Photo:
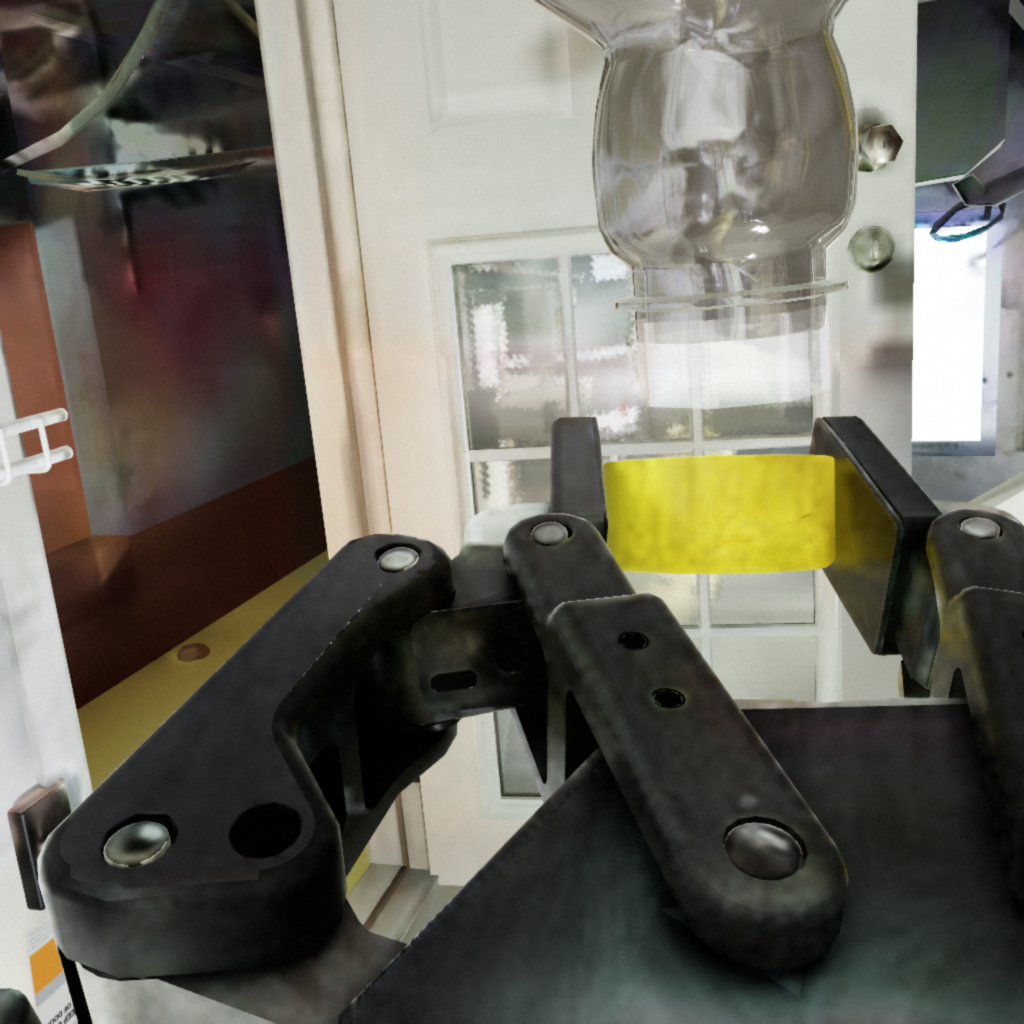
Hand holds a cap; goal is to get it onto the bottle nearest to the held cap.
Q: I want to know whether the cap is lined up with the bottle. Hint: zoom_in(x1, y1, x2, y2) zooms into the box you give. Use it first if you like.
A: zoom_in(400, 210, 870, 680)
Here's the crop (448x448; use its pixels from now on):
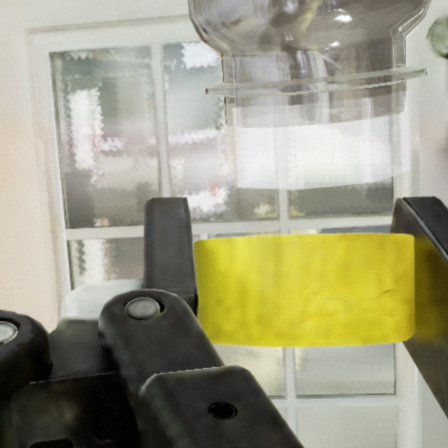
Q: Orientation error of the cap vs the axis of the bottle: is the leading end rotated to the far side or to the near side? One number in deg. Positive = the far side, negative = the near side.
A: +14
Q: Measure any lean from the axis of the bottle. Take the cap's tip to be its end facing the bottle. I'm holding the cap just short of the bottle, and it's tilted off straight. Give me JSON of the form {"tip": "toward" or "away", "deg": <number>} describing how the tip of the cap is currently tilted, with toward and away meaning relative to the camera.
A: {"tip": "away", "deg": 14}
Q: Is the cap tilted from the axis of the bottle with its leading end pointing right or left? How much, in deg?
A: right, 1°
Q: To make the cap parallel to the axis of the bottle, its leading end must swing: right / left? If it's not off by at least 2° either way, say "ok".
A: ok
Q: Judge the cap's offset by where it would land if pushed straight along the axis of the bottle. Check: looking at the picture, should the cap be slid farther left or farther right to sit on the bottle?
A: Farther right
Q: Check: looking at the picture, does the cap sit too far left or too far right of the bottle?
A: Too far left
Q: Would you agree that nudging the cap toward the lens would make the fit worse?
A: Yes
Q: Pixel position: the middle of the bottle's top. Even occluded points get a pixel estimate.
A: (316, 176)
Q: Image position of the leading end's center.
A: (301, 238)
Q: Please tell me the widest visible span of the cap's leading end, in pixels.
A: 220 px
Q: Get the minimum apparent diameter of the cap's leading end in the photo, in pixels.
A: 9 px
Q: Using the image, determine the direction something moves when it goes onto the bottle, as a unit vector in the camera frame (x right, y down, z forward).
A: [-0.08, -0.97, -0.23]
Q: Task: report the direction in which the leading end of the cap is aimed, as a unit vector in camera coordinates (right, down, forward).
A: [-0.02, -1.00, -0.01]
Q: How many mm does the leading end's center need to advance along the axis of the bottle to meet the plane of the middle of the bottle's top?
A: 8.9 mm
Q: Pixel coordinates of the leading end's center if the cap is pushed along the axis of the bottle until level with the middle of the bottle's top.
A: (299, 183)
